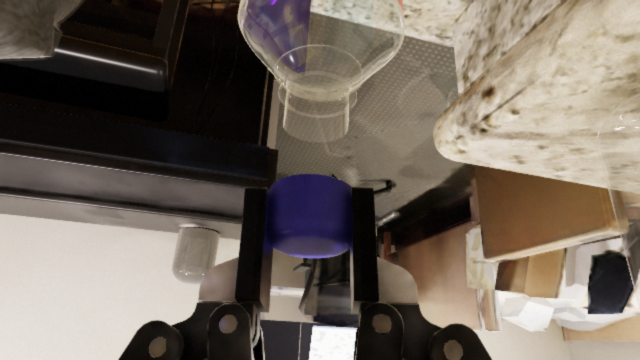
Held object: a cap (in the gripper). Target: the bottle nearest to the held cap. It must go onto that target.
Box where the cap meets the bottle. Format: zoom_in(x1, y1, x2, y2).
zoom_in(200, 10, 460, 270)
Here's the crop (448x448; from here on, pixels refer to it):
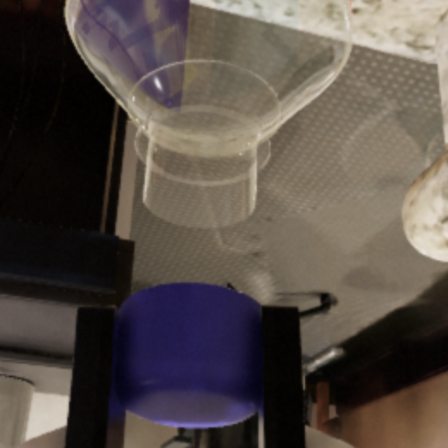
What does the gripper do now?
Swing the cap's back end 7° to the far side, pivoting on its leading end. Move the cap 1.9 mm to the far side. Then guide it straight on.
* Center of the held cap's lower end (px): (193, 317)
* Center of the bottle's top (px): (199, 202)
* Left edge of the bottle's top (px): (142, 199)
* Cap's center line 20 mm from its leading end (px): (188, 409)
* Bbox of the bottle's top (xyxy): [143, 173, 255, 228]
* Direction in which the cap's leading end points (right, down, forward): [0.04, -0.88, 0.48]
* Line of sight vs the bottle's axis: 61°
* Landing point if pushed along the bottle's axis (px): (200, 198)
